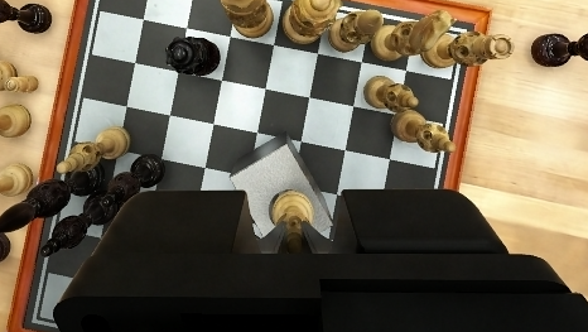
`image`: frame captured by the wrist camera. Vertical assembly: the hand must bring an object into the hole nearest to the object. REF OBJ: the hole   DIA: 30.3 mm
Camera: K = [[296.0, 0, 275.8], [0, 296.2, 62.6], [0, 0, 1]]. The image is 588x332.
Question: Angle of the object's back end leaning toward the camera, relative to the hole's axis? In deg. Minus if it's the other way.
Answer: 13

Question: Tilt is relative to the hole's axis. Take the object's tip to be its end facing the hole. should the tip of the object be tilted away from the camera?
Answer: no

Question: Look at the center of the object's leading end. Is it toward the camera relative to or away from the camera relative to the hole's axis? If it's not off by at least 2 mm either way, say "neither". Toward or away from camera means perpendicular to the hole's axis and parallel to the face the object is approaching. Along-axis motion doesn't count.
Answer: Toward

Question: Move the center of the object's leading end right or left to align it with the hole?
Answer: Left
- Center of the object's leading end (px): [292, 213]
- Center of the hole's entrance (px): [289, 210]
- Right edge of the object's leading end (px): [313, 211]
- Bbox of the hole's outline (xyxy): [268, 189, 309, 232]
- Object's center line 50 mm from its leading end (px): [293, 236]
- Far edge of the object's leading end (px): [294, 236]
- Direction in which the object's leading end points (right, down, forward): [0.04, 0.25, 0.97]
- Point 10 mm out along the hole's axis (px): [289, 217]
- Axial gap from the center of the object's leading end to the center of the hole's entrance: 11.9 mm
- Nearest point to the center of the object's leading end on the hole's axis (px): [289, 219]
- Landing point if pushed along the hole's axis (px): [292, 205]
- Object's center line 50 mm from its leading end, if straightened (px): [296, 260]
